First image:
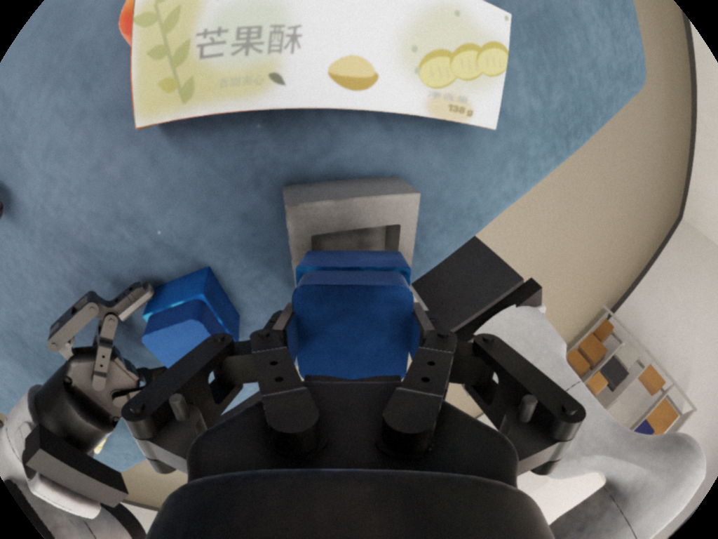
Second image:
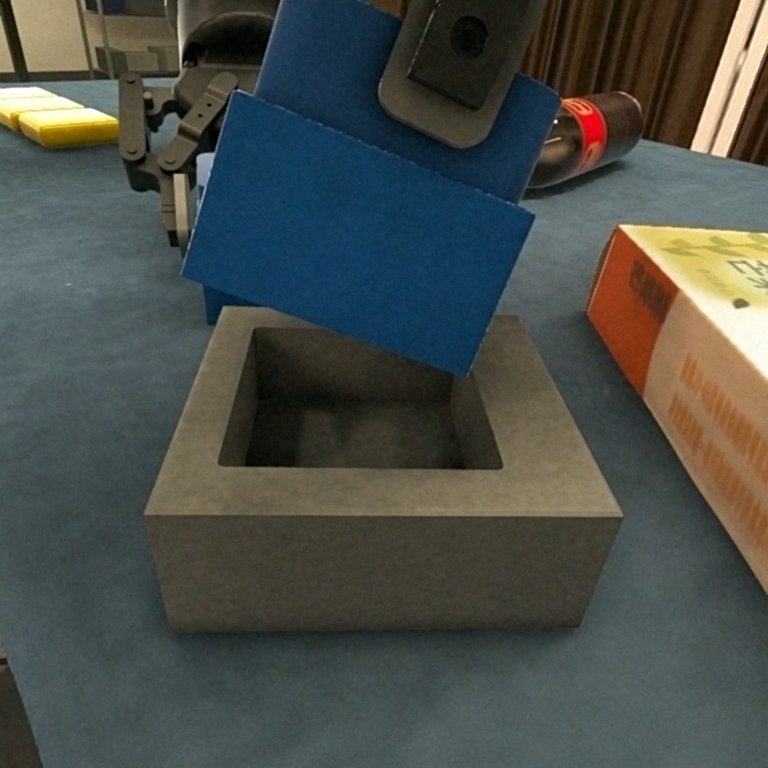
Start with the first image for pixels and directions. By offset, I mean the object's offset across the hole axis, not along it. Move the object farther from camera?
No

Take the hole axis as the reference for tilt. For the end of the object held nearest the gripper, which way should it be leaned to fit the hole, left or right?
right

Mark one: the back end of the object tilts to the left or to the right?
left

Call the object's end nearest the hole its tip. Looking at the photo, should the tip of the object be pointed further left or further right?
It should be pointed further left.

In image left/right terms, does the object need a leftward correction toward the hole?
No

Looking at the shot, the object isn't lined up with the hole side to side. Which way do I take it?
Right

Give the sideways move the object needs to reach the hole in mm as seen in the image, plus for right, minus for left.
+10.7 mm

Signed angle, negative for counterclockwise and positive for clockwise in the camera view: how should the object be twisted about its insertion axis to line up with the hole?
-3°

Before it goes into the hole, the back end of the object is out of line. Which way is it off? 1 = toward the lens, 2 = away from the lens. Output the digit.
1

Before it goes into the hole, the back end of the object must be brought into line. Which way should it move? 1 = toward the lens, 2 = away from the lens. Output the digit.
2

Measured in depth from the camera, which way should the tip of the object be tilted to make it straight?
Toward the camera
